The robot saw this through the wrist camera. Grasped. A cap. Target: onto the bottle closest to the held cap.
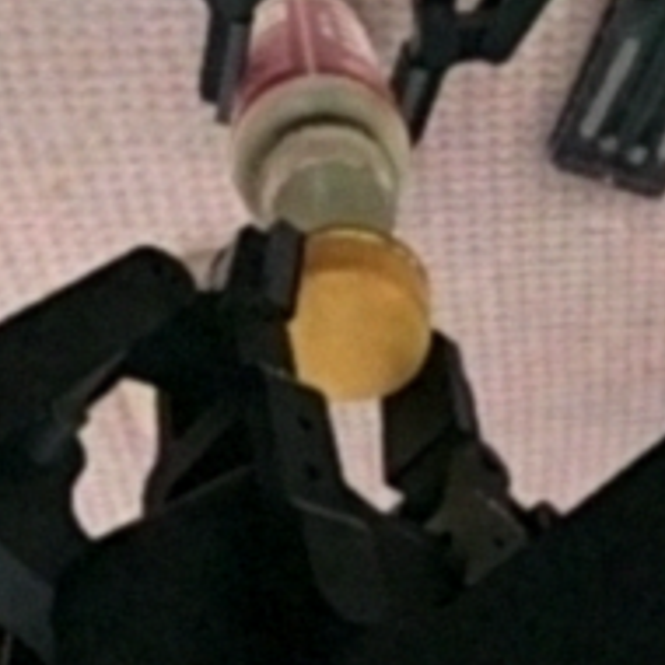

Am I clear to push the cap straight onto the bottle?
No. Tilt the cap's rear end 10° right and 5° toward the camera, pivoting on its leading end. Shift the cap 2 mm left and 11 mm toward the camera. Then slide it straight on.
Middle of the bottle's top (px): [330, 219]
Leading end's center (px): [349, 294]
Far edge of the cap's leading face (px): [359, 357]
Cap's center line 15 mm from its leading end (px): [344, 333]
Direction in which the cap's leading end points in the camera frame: [0.03, -0.59, 0.80]
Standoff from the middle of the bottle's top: 20 mm
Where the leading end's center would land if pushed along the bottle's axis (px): [343, 256]
